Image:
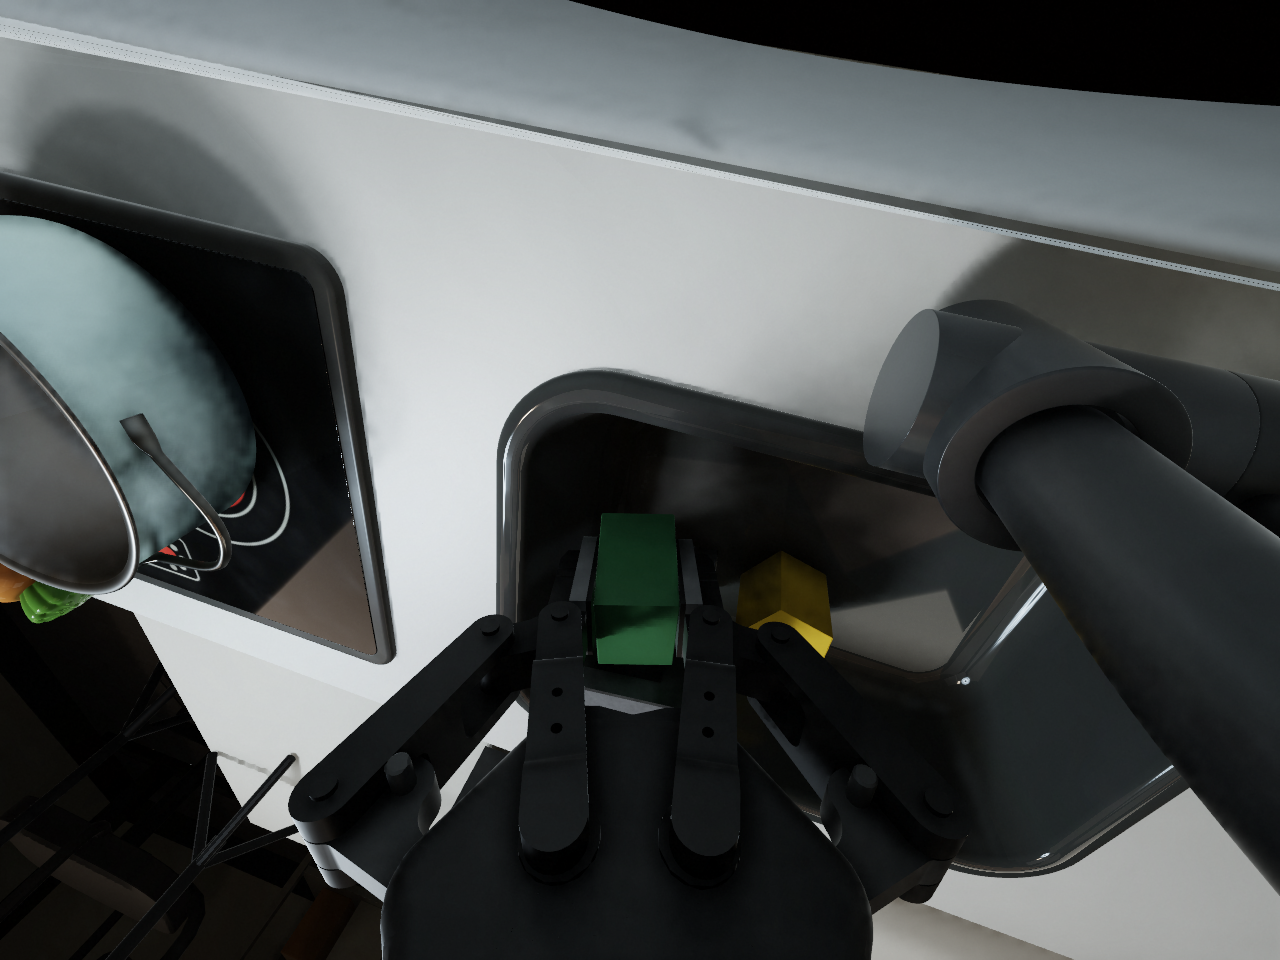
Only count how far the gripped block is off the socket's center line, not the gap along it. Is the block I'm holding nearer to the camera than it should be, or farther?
It's nearer than it should be.
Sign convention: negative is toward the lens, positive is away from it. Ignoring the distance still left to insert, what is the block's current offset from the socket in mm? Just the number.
-2
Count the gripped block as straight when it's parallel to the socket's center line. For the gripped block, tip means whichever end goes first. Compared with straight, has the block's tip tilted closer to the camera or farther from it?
Farther from the camera.
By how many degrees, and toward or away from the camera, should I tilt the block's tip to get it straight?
12 degrees, toward the camera.
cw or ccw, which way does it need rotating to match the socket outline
cw
